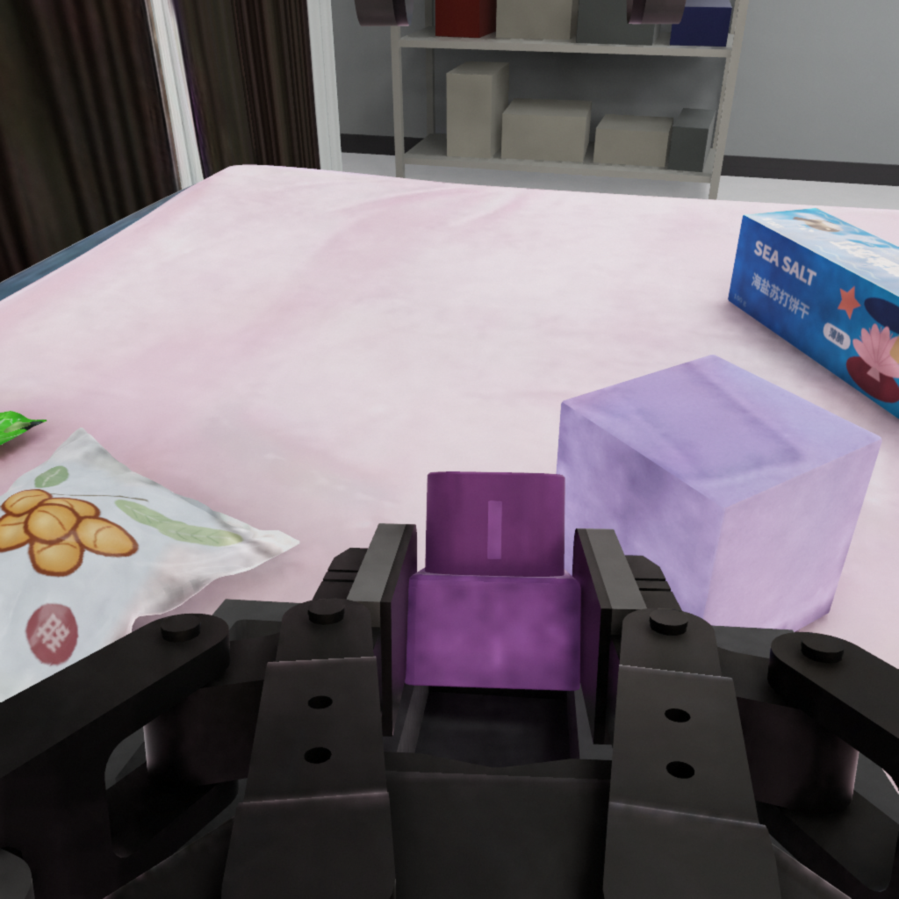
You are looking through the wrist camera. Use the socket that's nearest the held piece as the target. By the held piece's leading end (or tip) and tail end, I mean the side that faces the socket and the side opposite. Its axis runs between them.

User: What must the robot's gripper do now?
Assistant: Tilt the held piece's tail end 19 deg towards the camera, pivoting on its leading end. Then slide it straight in.
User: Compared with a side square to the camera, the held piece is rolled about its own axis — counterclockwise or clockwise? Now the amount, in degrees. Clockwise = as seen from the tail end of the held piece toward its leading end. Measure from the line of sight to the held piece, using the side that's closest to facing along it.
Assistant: Clockwise, 1 deg
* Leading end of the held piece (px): [494, 657]
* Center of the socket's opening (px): [492, 707]
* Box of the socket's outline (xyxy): [382, 629, 585, 820]
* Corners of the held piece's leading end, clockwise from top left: [434, 634], [558, 638], [580, 691], [403, 685]
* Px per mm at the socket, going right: 4.8
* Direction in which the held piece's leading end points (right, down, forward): [-0.02, 1.00, -0.08]
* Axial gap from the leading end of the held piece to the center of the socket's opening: 10.9 mm
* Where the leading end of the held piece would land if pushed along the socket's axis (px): [492, 705]
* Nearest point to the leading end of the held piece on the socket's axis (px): [493, 659]
